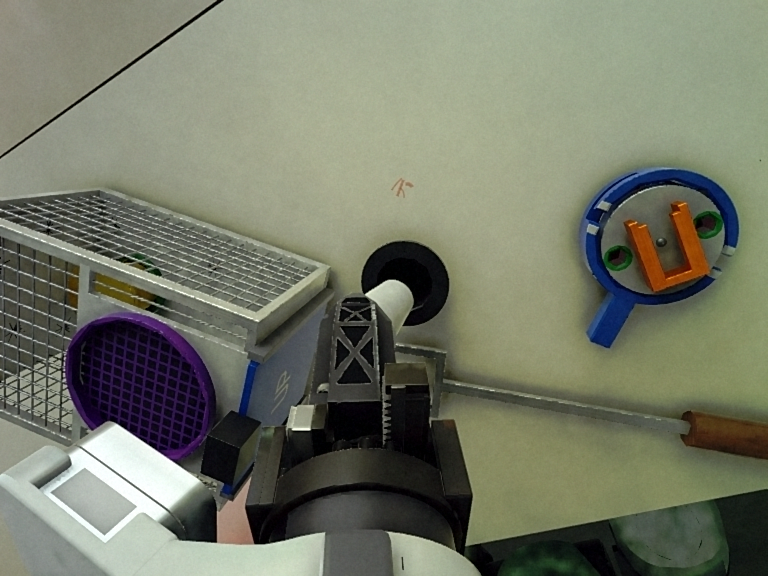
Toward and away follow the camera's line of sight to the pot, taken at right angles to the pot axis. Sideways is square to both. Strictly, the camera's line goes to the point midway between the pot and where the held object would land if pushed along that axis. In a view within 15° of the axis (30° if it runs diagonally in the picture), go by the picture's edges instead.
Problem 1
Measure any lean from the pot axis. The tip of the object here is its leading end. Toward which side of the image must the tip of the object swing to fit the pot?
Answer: Left
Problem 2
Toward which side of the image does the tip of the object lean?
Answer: Right
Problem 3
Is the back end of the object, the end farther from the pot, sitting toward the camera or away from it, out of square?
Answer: Away from it
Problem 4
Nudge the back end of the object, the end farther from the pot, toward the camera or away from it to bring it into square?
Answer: Toward the camera
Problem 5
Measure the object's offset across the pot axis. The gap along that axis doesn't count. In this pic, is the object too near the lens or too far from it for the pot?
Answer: Too far
